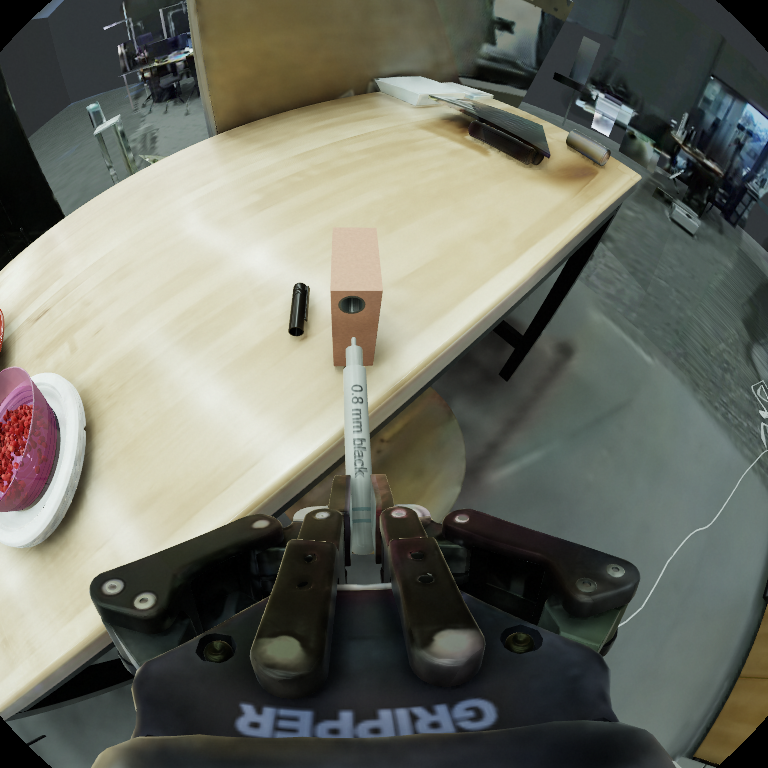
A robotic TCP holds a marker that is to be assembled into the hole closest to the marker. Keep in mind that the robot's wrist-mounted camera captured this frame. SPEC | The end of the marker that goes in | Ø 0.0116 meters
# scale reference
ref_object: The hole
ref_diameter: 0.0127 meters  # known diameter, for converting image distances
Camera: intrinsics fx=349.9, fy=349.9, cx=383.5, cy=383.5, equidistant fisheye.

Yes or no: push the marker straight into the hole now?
No. Move the marker 2 mm closer to the camera. Then guide it straight in.
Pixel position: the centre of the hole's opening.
(351, 305)
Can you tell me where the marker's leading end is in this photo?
(353, 337)
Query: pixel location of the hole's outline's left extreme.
(340, 305)
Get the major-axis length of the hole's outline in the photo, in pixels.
22 px
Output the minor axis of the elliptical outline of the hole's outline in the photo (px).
15 px
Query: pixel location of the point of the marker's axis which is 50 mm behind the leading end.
(356, 424)
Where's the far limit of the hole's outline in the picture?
(352, 312)
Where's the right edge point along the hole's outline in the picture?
(363, 304)
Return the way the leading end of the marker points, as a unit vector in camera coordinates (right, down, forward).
[-0.07, -0.88, 0.47]
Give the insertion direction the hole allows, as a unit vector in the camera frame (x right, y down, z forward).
[-0.07, -0.87, 0.48]
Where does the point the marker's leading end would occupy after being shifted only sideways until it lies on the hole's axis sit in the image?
(352, 335)
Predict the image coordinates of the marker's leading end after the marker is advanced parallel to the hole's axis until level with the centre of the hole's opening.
(352, 307)
